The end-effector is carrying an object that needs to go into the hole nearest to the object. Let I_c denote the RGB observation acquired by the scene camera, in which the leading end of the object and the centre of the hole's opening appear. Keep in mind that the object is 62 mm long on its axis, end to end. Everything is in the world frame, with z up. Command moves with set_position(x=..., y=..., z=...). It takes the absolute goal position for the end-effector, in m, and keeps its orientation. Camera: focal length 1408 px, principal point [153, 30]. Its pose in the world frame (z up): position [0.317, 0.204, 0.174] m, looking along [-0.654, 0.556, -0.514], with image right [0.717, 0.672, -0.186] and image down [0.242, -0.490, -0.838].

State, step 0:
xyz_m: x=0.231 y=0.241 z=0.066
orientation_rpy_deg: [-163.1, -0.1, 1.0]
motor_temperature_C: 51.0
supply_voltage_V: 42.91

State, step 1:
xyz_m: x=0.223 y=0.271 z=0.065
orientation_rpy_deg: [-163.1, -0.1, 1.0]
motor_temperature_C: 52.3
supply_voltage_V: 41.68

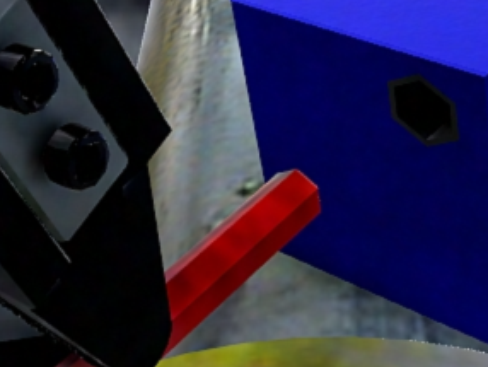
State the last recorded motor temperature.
52.3 C
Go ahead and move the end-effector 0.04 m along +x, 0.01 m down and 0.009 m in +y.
set_position(x=0.263, y=0.280, z=0.055)
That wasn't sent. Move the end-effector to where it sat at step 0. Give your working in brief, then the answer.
Now at x=0.223 y=0.271 z=0.065
Move by x=0.008 y=-0.030 z=0.001
x: 0.223 + 0.008 = 0.231
y: 0.271 - 0.030 = 0.241
z: 0.065 + 0.001 = 0.066
Answer: set_position(x=0.231, y=0.241, z=0.066)
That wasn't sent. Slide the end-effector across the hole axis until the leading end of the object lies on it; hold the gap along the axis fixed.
set_position(x=0.231, y=0.271, z=0.070)
